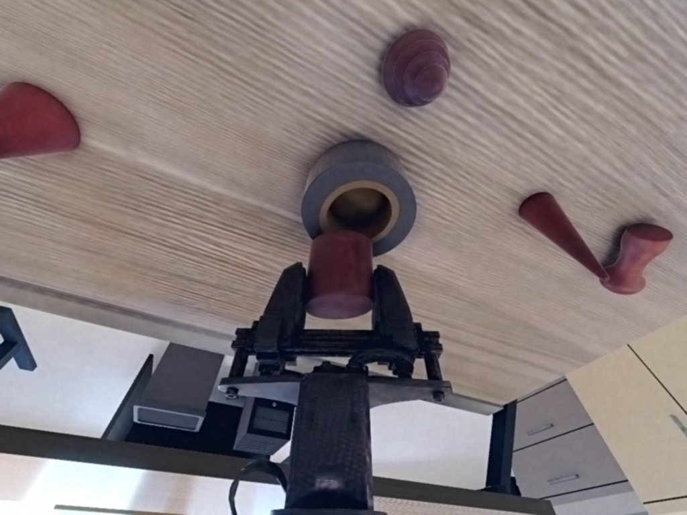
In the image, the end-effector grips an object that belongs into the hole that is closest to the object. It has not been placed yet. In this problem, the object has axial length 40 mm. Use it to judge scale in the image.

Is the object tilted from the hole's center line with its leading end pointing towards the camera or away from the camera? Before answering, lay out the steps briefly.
If it were straight, the object would be seen about 39° from end-on
It's seen about 56° from end-on
Its tail end leans 56 - 39 = 17° away from the camera, so its leading end points towards the camera
So: Towards
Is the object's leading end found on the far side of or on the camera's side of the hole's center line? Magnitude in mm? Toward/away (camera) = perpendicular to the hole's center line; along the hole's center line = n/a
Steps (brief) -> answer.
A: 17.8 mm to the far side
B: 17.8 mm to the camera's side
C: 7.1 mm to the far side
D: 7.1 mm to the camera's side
Leading end at [340, 248], hole at [358, 216]
Gap along the axis ≈ 8.2 mm
Pushed straight in, it lands at [340, 240]
Its miss has a component of 23.2 px away from the camera
Scale that way ≈ 1.3 px/mm
Offset = 23.2 / 1.3 = 17.8 mm
So: A
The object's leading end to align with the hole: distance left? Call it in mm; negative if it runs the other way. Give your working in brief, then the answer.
Leading end at [340, 248], hole at [358, 216]
Gap along the axis ≈ 8.2 mm
Pushed straight in, it lands at [340, 240]
Its miss has a component of 18.1 px left
Scale that way ≈ 1.58 px/mm
Offset = 18.1 / 1.58 = 11.5 mm
So: -11.5
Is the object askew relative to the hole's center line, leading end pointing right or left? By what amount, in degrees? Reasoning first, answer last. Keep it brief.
Leading end at [340, 248]
30 mm back along its center line: [339, 291]
If it were straight, that would be at [339, 282]
The difference has a component of 0.8 px left
At about 1.77 px/mm, that's 0.8 / 1.77 = 0.5 mm
Its tail end leans asin(0.5 / 30) = 1° that way, so its leading end points right
So: Right, 1 degree
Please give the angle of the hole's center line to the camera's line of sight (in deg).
33 degrees
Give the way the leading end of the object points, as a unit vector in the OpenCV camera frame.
[0.02, -0.85, 0.53]
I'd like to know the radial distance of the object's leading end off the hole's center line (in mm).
21.2 mm
